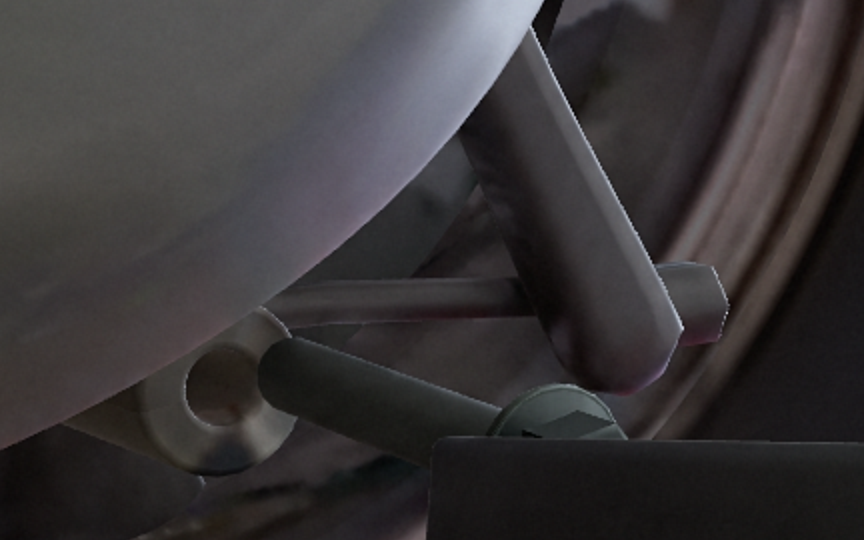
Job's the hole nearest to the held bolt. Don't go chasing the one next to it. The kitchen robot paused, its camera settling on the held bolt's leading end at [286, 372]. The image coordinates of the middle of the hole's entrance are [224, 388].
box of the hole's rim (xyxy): [188, 349, 260, 427]
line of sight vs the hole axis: 29°
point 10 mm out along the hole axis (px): [285, 407]
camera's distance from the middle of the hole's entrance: 19.6 cm
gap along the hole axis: 11 mm
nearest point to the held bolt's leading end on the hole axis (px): [292, 410]
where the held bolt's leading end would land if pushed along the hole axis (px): [219, 352]
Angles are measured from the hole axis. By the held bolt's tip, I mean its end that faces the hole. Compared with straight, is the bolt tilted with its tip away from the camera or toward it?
It's tilted with its tip toward the camera.
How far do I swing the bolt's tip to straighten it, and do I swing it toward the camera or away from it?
3°, away from the camera
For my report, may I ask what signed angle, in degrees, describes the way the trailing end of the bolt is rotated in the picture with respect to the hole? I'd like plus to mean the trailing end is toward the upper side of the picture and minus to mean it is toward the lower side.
-2°
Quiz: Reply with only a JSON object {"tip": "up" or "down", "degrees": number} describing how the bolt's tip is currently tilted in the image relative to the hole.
{"tip": "up", "degrees": 2}
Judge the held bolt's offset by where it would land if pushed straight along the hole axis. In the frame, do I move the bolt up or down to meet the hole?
down
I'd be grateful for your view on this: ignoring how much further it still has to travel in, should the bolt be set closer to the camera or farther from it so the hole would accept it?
farther
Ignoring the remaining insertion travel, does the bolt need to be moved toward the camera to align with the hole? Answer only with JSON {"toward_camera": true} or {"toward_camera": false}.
{"toward_camera": false}
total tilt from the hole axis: 3°
